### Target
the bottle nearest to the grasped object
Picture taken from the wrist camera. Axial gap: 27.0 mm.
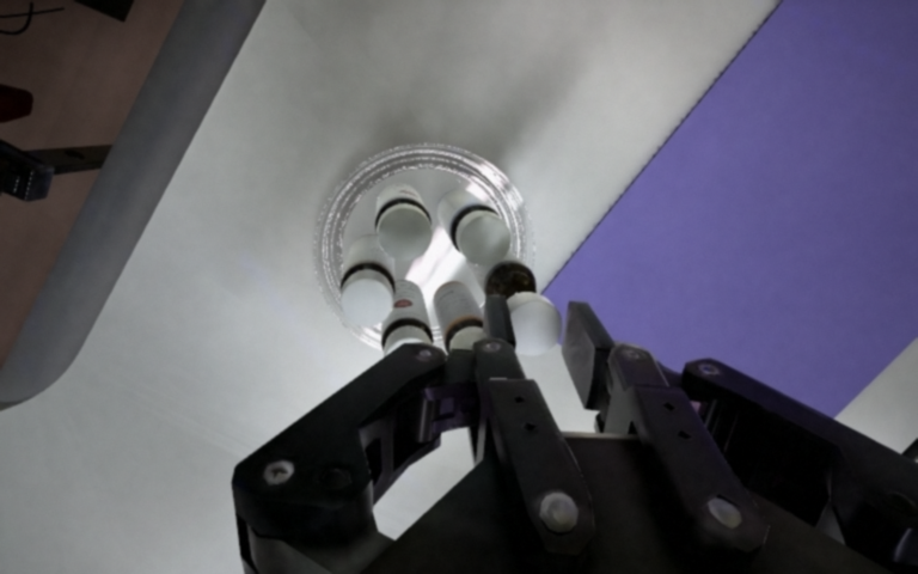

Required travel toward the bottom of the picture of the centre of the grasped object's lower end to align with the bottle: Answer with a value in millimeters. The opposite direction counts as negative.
1
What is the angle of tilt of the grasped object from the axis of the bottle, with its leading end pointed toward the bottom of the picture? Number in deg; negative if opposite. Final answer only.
6
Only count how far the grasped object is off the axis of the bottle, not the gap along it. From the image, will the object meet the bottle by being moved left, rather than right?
No
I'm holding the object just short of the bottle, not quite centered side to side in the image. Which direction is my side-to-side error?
Leftward.
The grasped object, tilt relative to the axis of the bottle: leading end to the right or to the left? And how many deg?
Right, 3°
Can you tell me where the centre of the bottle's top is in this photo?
(516, 294)
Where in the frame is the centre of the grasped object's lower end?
(525, 317)
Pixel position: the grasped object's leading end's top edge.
(525, 291)
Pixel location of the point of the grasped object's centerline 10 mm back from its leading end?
(531, 325)
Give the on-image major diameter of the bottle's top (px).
41 px
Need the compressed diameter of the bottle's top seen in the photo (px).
37 px
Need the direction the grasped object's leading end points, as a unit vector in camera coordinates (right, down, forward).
[-0.10, -0.23, 0.97]
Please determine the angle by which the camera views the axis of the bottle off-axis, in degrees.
25°
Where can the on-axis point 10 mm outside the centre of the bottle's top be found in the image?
(522, 302)
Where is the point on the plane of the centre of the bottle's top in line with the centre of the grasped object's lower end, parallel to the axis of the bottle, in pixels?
(507, 294)
